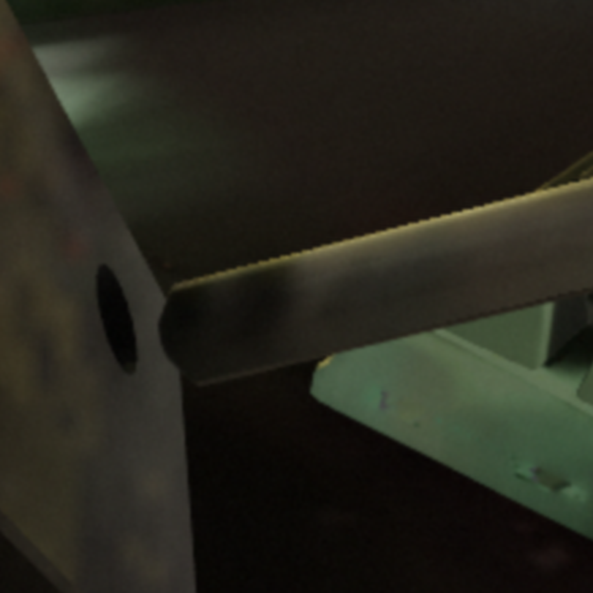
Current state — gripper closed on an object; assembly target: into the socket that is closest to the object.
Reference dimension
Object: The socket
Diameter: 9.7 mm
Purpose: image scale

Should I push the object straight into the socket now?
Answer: No. Shift the object 2.8 mm up in the image and 2.5 mm towards the camera. Then guide it straight in.
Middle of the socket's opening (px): (117, 319)
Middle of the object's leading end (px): (165, 340)
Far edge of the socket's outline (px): (131, 316)
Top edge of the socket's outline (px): (102, 263)
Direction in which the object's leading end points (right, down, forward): [-0.96, 0.22, 0.15]
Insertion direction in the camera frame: [-0.96, 0.22, 0.14]
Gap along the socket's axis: 3.1 mm
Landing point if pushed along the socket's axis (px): (132, 348)
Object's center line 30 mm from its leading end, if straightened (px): (504, 257)
